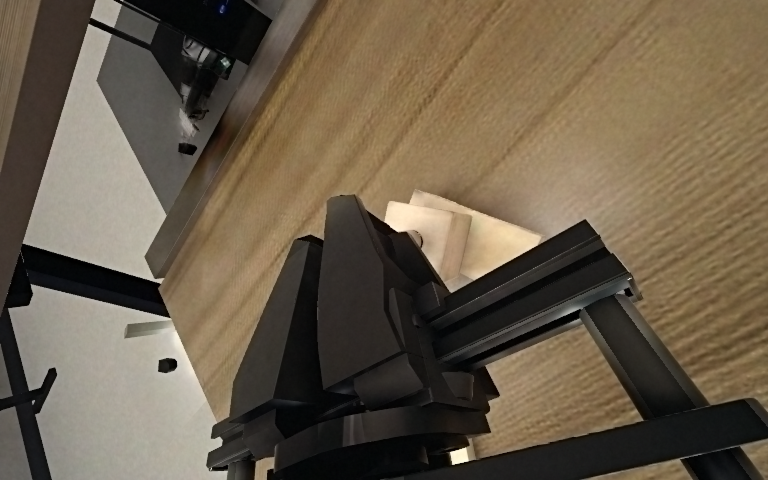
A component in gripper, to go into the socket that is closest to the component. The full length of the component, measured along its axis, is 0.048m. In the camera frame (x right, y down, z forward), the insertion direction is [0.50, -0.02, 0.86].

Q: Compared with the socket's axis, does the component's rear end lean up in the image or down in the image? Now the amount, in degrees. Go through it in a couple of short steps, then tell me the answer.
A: Leading end at [410, 241]
10 mm back along its center line: [400, 243]
If it were straight, that would be at [399, 242]
The difference has a component of 1.7 px down in the image
At about 2.67 px/mm, that's 1.7 / 2.67 = 0.6 mm
Its rear end leans asin(0.6 / 10) = 3° that way, so its leading end points up in the image
Answer: 3° down
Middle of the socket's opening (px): [411, 242]
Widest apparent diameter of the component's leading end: 23 px
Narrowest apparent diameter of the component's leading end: 21 px
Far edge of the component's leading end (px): [400, 242]
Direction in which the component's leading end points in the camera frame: [0.45, -0.08, 0.89]
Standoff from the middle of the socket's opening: 1.6 mm
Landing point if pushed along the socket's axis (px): [412, 241]
